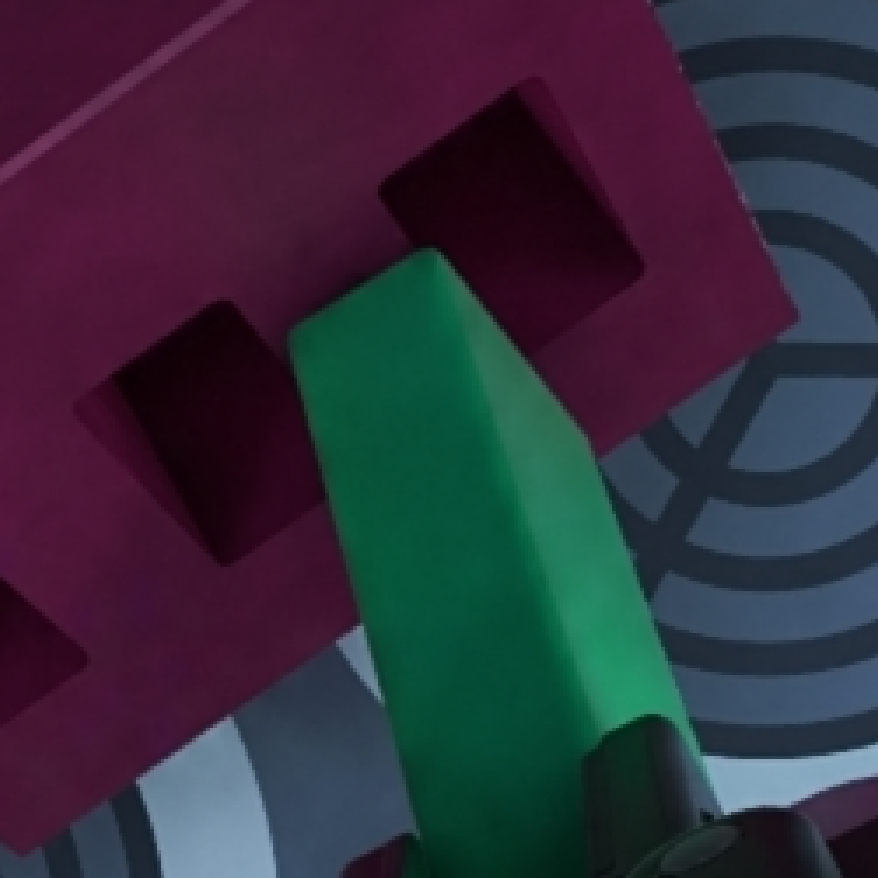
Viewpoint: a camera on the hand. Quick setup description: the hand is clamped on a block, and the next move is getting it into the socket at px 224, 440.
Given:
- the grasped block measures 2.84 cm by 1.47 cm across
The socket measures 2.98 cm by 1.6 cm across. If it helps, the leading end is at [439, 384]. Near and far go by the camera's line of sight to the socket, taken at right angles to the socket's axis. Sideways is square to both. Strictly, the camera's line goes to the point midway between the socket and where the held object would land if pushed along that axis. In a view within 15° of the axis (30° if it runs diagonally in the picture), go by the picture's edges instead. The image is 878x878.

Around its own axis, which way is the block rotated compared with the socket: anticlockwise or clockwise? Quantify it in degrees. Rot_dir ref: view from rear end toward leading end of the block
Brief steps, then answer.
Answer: Across its leading end, its midline runs from [367, 427] to [513, 340]
Matched to the socket, that would run from [363, 423] to [517, 344]
So it's rolled about 5° anticlockwise
=> Anticlockwise, 5 degrees

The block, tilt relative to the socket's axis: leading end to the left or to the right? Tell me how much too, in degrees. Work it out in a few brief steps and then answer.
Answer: Leading end at [439, 384]
30 mm back along its center line: [520, 639]
If it were straight, that would be at [605, 634]
The difference has a component of 75.5 px to the left
At about 12.8 px/mm, that's 75.5 / 12.8 = 5.9 mm
Its rear end leans asin(5.9 / 30) = 11° that way, so its leading end points to the right
=> Right, 11 degrees

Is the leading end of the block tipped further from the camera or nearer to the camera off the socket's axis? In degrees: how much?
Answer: Further, 9 degrees
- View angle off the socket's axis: 50 degrees
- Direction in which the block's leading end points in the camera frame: [-0.20, -0.76, 0.61]
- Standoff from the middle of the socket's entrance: 6.3 mm
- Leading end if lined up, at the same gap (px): [254, 490]
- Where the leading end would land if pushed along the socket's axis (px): [407, 335]
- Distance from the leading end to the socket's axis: 18.1 mm
